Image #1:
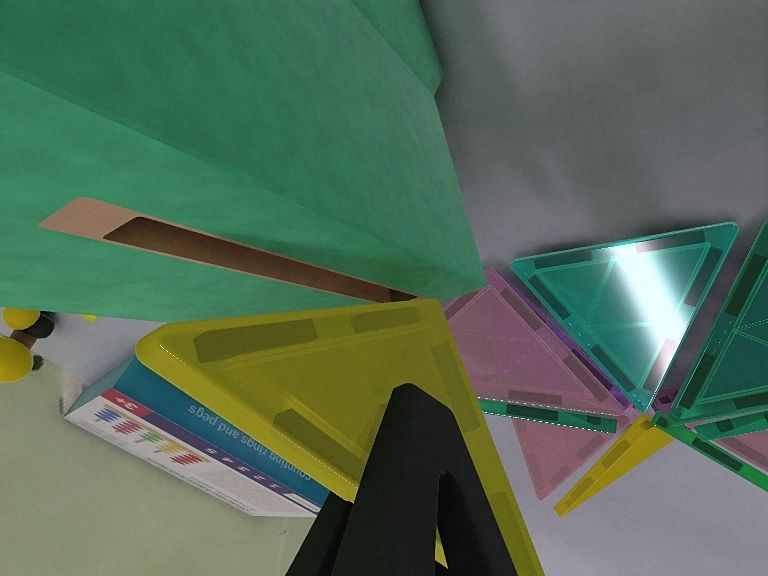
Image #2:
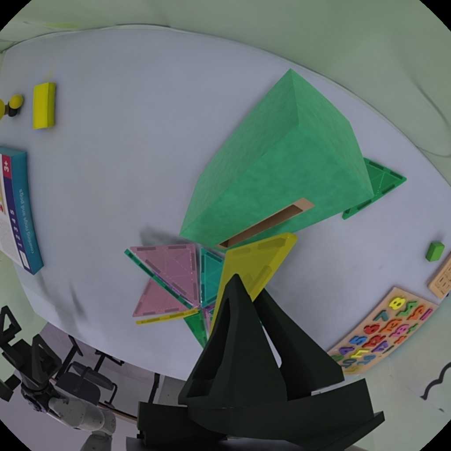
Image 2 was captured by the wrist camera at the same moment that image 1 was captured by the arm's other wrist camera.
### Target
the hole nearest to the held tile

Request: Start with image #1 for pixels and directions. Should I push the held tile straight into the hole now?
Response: No. Swing the held tile's tail end 7.9 deg left and 4.3 deg toward the camera, pivoting on its leading end. Turn it 5.5 deg clockwise, as seen from its tail end. Shift the held tile 3 mm left and 1 mm away from the camera. Then slide it straight in.
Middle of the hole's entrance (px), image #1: (312, 277)
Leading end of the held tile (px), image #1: (335, 311)
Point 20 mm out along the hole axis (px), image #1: (333, 388)
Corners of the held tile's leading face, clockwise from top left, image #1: (132, 338), (158, 322), (437, 297), (418, 305)
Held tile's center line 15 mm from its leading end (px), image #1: (363, 394)
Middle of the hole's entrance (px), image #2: (252, 231)
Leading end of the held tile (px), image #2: (253, 244)
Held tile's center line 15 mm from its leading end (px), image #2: (249, 269)
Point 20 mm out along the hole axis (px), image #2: (247, 263)
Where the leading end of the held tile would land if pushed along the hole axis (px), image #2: (255, 233)
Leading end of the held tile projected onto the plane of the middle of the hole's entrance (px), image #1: (327, 273)
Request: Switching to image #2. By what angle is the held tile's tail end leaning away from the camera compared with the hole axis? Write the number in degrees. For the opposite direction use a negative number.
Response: 8.9
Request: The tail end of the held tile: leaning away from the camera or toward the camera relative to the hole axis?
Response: Away
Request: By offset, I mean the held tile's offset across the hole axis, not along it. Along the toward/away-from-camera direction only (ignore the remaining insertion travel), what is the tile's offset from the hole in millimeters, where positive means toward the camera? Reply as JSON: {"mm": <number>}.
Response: {"mm": -2}
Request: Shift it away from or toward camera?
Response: Toward
